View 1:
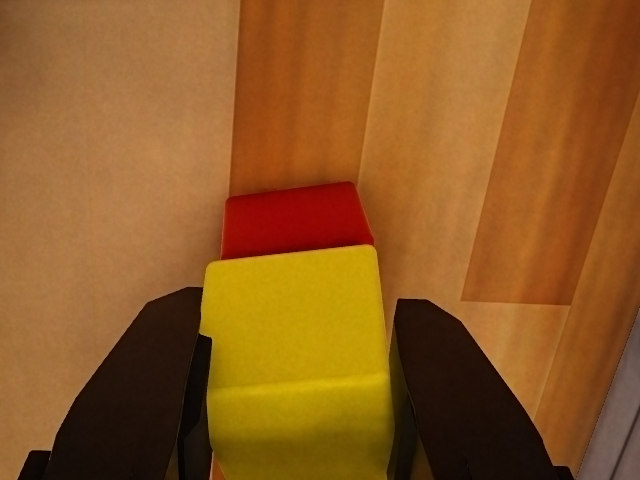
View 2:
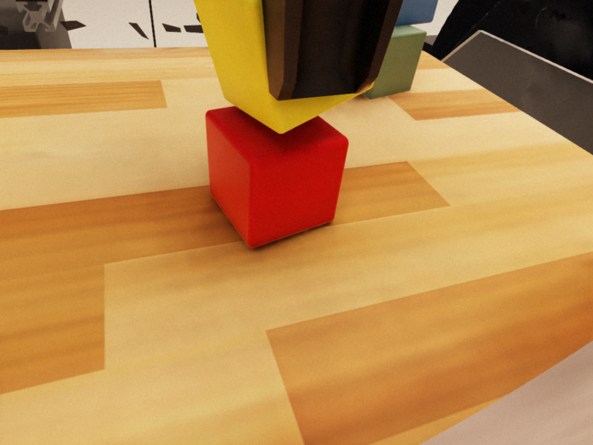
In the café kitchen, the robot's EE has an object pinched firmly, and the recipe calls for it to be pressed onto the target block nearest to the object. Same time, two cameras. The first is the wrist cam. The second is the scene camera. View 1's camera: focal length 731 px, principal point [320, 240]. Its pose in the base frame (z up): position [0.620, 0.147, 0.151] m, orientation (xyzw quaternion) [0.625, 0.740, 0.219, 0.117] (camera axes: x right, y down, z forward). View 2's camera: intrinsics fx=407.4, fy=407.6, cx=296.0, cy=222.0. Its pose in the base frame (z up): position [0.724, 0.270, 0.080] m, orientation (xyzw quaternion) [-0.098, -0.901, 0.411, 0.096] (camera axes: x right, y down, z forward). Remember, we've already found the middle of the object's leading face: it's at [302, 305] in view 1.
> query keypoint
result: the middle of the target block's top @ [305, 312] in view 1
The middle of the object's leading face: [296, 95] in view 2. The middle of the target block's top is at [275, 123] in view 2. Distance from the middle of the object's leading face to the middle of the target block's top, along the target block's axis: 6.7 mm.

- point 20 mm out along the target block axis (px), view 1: [315, 375]
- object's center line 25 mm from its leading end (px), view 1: [302, 419]
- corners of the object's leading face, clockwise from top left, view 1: [205, 258], [375, 240], [387, 346], [240, 361]
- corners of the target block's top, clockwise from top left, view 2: [203, 108], [293, 93], [352, 138], [252, 161]
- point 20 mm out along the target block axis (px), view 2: [280, 46]
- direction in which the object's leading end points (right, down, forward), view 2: [0.17, 0.73, 0.67]
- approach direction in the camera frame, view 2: [-0.09, 0.76, 0.64]
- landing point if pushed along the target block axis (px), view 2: [294, 118]
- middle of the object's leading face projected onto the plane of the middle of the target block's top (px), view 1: [299, 286]
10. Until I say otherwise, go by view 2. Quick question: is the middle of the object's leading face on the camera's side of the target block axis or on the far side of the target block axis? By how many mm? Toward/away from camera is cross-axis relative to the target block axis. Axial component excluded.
far side, 4 mm
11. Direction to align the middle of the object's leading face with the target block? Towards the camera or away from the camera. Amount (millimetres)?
towards, 4 mm
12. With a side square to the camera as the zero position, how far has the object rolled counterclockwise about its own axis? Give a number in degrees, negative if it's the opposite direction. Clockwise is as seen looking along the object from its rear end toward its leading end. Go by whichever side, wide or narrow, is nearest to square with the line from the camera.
30
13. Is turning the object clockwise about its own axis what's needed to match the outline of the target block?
yes
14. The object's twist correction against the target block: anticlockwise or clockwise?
The twist correction is clockwise.
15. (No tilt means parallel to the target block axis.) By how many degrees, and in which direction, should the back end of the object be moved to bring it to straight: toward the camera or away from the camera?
3°, away from the camera
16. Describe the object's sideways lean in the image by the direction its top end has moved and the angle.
Left, 15°
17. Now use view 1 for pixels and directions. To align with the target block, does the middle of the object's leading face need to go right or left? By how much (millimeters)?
0 mm
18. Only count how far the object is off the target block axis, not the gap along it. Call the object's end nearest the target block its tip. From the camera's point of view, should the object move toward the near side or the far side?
Toward the far side.
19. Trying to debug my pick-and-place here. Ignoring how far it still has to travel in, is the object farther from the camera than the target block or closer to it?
Closer
